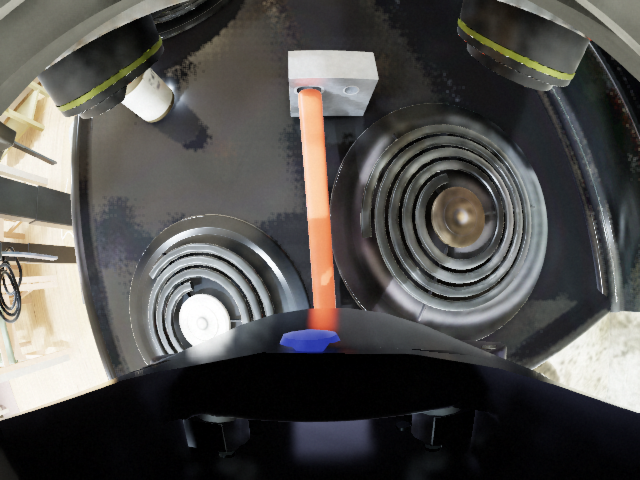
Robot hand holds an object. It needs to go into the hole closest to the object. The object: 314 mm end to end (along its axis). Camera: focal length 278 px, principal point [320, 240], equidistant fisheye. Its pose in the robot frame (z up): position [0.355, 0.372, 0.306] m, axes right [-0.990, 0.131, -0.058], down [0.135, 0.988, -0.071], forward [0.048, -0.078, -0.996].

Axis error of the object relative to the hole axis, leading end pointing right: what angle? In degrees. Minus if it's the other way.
-1
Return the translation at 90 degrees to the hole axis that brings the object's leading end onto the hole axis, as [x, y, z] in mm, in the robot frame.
[0.3, 0.0, -2.0]
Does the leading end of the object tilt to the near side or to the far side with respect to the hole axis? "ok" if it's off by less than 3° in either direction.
ok
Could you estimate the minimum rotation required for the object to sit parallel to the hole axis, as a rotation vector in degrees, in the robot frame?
[-1, 0, -1]
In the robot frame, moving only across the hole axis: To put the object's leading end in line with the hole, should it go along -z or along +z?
-z
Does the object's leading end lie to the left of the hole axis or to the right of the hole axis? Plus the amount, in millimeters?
0.1 mm right
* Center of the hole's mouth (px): [309, 90]
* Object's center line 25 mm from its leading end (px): [311, 119]
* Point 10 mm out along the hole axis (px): [309, 101]
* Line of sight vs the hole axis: 55°
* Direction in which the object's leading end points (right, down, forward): [-0.07, -0.99, 0.09]
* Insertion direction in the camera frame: [-0.06, -1.00, 0.07]
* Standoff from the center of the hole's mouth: 1.5 mm
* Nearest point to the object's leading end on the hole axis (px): [309, 91]
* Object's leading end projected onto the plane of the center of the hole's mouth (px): [309, 88]
